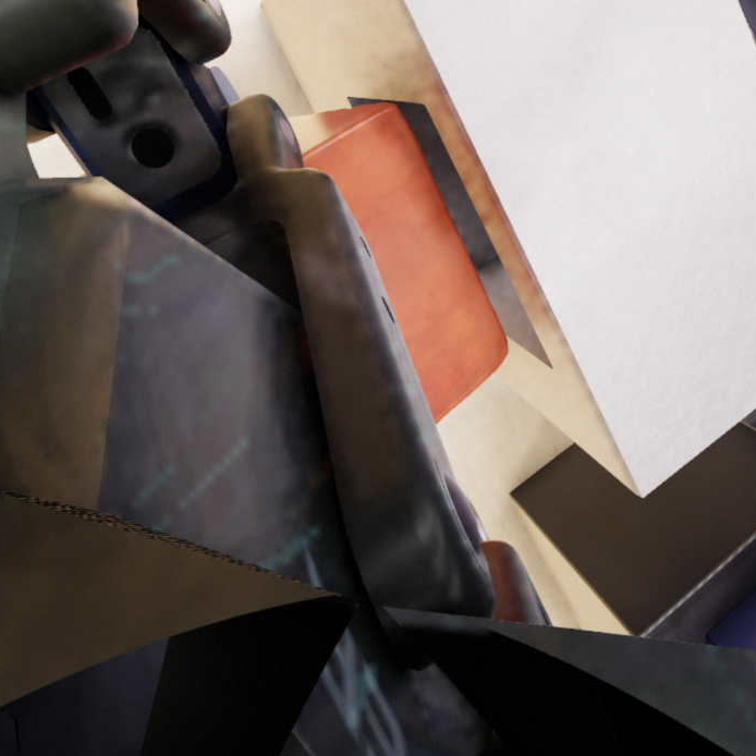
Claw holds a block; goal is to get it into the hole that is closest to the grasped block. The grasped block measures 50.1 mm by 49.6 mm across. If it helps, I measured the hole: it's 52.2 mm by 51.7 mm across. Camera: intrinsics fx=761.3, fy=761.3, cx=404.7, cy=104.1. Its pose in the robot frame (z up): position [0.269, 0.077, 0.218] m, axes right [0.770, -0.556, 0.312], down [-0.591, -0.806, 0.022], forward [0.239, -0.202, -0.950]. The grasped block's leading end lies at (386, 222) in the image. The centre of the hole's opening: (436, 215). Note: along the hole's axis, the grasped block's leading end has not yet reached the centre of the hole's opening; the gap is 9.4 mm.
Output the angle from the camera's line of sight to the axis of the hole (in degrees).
77
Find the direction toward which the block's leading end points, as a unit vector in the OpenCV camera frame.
[0.74, -0.43, 0.51]
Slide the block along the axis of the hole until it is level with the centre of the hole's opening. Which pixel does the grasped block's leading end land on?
(426, 198)
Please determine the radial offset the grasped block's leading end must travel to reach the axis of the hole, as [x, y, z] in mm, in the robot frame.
[-0.5, -3.5, 1.5]
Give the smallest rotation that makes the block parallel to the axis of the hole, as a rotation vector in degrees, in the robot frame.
[-2, -15, 1]
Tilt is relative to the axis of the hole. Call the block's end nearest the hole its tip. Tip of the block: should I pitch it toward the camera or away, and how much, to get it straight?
Toward, 15°
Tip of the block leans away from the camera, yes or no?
Yes
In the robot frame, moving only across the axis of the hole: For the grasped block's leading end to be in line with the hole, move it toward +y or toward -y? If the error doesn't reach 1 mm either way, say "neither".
-y
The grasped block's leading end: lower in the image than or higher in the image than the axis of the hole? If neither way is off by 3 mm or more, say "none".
Higher
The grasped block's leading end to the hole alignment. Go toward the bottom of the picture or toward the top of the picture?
Down
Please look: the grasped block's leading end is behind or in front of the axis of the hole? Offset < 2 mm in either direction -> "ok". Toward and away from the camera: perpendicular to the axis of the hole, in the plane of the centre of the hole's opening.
ok
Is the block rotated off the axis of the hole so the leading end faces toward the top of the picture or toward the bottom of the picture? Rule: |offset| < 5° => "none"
none
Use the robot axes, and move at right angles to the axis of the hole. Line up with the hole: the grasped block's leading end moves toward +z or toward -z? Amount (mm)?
1.5 mm +z
